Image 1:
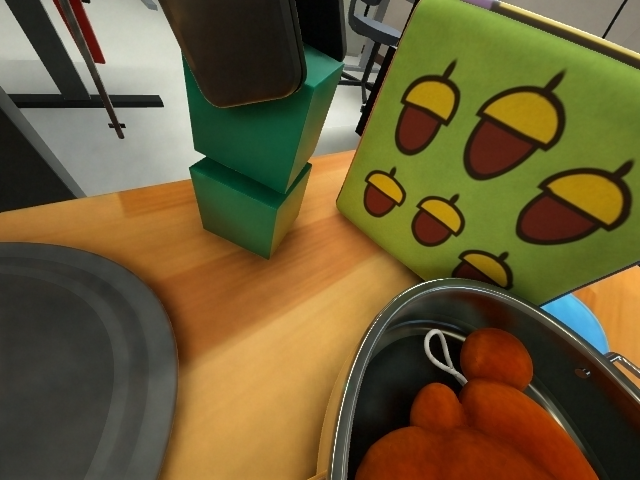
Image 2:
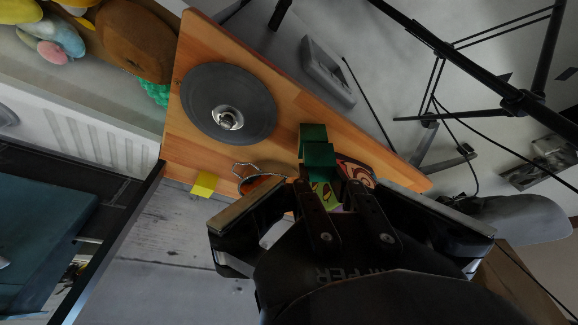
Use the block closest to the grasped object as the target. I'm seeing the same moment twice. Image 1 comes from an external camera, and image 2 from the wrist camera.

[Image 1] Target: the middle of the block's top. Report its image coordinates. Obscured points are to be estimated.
[258, 165]

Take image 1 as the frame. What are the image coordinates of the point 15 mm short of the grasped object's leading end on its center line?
[269, 106]

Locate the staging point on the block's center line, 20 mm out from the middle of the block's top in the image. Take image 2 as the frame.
[313, 164]

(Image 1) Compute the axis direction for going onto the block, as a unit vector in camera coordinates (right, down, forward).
[-0.27, 0.59, 0.77]

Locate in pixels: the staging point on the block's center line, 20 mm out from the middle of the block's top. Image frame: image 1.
[261, 101]

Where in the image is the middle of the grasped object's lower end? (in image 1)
[262, 151]

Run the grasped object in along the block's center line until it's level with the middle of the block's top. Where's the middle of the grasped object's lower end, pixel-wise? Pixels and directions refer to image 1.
[262, 158]

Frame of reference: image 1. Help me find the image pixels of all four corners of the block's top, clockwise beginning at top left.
[186, 167], [244, 131], [313, 164], [276, 210]

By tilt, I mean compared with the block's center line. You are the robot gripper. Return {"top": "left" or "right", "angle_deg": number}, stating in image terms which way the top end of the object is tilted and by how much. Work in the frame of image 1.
{"top": "right", "angle_deg": 4}

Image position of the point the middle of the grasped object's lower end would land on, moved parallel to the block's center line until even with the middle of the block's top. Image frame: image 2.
[316, 150]

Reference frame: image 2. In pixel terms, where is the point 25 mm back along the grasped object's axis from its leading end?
[318, 171]

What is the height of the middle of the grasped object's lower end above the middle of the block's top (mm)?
2.7 mm

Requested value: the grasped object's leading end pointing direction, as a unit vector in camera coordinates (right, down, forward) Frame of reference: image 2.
[0.01, -0.80, 0.60]

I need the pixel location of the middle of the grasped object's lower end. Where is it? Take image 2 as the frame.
[316, 151]

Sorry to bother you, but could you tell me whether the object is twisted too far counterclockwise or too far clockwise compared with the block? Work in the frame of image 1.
Counterclockwise

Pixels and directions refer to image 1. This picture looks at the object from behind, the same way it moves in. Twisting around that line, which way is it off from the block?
Counterclockwise.

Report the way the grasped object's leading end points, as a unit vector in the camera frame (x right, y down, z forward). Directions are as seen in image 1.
[-0.33, 0.56, 0.76]

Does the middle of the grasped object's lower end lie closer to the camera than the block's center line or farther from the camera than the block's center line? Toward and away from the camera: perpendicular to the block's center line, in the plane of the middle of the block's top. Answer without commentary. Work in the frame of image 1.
Farther

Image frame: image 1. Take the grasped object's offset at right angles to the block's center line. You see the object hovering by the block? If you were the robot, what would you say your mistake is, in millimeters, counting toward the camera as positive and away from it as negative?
-4.2 mm

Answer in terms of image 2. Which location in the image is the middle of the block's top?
[312, 150]
